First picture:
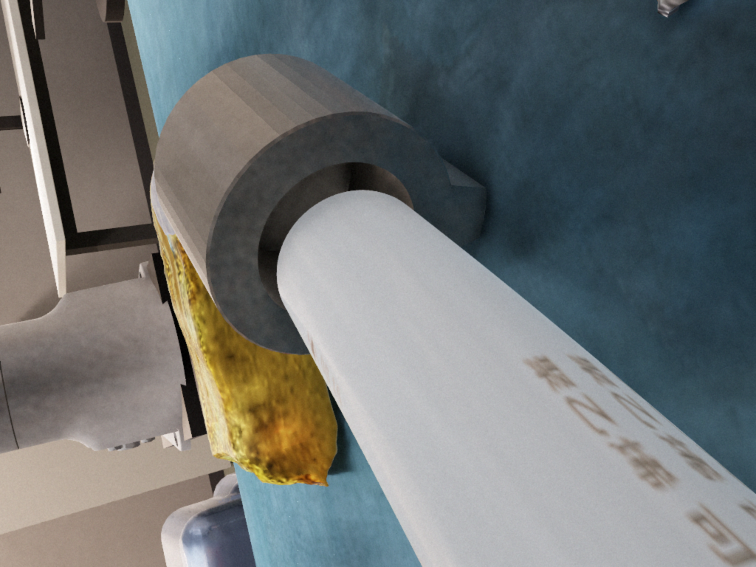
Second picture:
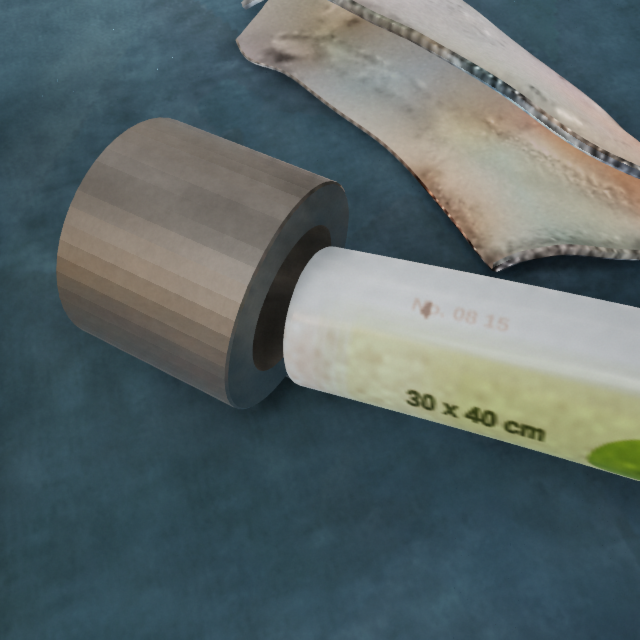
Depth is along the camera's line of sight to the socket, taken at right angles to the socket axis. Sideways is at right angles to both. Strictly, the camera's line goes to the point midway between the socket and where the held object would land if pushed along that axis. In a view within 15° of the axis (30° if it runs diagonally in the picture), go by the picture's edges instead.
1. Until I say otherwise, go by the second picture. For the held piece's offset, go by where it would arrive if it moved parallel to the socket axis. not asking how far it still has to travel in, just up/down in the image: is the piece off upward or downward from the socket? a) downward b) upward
a
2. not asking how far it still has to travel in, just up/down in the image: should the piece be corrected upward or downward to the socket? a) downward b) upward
b
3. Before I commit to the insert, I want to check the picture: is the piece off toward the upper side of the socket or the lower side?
It's off toward the lower side in the picture.
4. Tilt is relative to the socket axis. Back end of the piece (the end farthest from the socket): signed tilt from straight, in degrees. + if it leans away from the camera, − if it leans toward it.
-4.3°
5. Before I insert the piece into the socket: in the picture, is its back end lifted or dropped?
Lifted
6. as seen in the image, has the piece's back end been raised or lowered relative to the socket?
it's been raised.
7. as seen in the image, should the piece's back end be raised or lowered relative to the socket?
it should be lowered.
